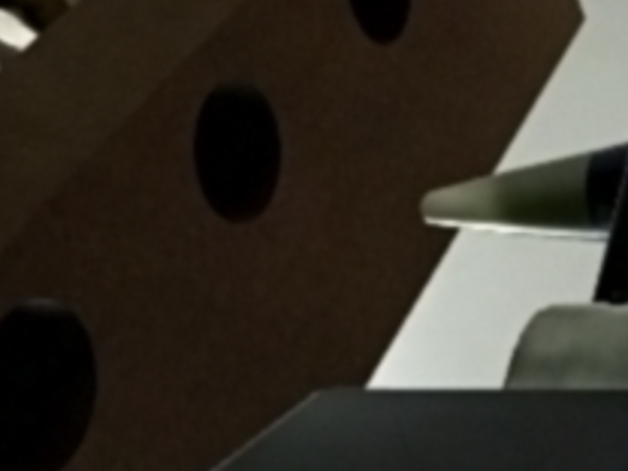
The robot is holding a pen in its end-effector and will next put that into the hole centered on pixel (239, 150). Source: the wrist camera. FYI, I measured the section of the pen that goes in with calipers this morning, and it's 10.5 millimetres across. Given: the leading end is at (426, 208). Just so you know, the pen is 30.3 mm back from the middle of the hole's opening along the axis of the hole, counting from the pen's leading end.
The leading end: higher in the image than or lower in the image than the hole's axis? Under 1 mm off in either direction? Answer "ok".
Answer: Lower
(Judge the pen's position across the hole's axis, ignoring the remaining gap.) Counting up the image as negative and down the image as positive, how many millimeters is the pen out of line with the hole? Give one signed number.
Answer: +7.4 mm
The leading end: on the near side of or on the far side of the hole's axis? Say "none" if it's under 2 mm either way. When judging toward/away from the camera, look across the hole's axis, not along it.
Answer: Near side
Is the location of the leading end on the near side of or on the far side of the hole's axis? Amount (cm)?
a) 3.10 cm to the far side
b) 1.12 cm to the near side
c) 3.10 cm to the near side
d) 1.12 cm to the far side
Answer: b
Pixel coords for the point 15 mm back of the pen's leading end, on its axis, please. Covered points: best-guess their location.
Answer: (565, 198)
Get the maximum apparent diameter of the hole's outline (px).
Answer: 146 px
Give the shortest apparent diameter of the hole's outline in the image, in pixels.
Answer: 86 px
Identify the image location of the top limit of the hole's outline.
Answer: (235, 77)
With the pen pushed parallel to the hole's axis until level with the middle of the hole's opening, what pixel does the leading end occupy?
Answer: (177, 225)
